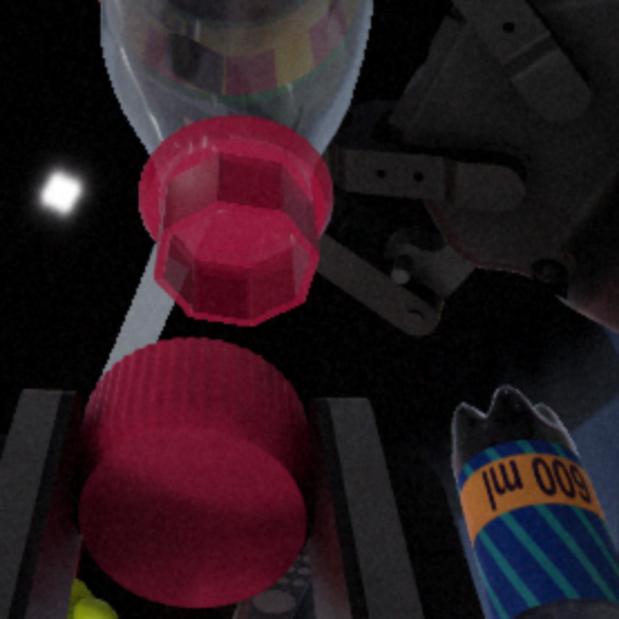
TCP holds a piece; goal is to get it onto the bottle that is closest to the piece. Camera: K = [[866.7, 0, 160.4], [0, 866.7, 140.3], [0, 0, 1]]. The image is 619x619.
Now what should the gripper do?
Swing the piece's back end 13° away from the camera, pivoting on its leading end. Shift the piece 5.6 mm right and 11.3 mm towards the camera. Then slide it straight on.
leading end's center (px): (194, 432)
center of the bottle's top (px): (235, 267)
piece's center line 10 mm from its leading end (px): (193, 485)
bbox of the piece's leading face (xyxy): [84, 337, 306, 520]
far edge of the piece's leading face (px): (195, 521)
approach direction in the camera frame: [0.06, -0.55, 0.84]
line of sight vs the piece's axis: 39°
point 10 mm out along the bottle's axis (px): (236, 315)
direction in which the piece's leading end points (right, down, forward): [0.06, -0.34, 0.94]
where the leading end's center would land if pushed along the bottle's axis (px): (198, 321)
